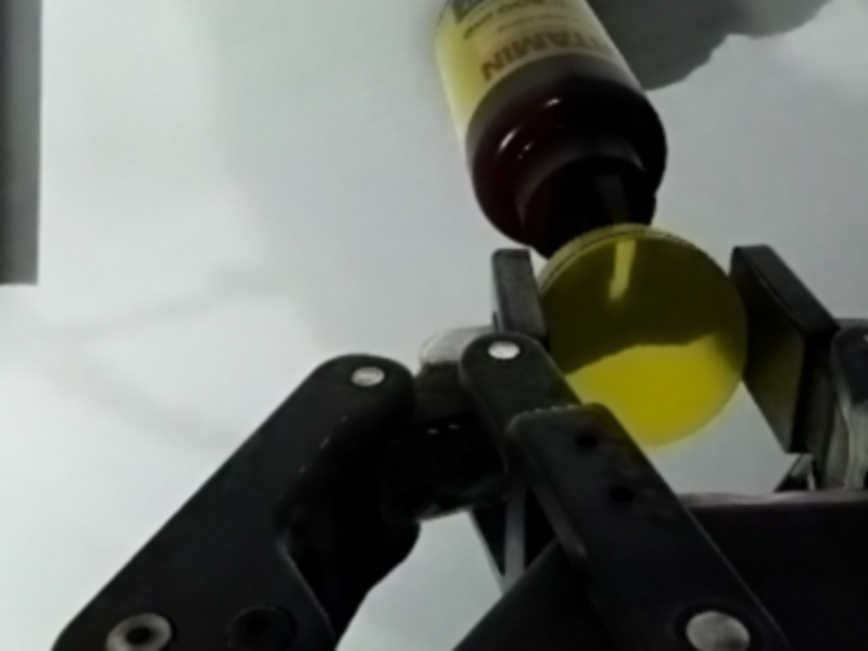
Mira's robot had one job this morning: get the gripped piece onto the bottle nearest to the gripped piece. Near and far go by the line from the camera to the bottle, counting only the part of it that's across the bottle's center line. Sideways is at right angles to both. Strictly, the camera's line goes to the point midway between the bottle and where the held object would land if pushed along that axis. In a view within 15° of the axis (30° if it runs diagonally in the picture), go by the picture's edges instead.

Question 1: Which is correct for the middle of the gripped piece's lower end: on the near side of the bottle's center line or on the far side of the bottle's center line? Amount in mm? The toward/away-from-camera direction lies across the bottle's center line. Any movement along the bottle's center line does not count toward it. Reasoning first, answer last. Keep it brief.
Leading end at (625, 326), bottle at (590, 214)
Gap along the axis ≈ 47.9 mm
Pushed straight on, it lands at (569, 193)
Its miss has a component of 27.3 px to the near side
Scale that way ≈ 3.43 px/mm
Offset = 27.3 / 3.43 = 8.0 mm
Answer: 8.0 mm to the near side
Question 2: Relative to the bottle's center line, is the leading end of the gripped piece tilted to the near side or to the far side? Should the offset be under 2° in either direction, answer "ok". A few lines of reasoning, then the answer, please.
If it were straight, the gripped piece would be seen about 44° from end-on
It's seen about 17° from end-on
Its back end leans 44 - 17 = 27° to the near side, so its leading end points to the far side
Answer: far side
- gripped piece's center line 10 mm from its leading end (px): (636, 339)
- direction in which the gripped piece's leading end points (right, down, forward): [-0.02, -0.19, 0.98]
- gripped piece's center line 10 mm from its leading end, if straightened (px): (640, 362)
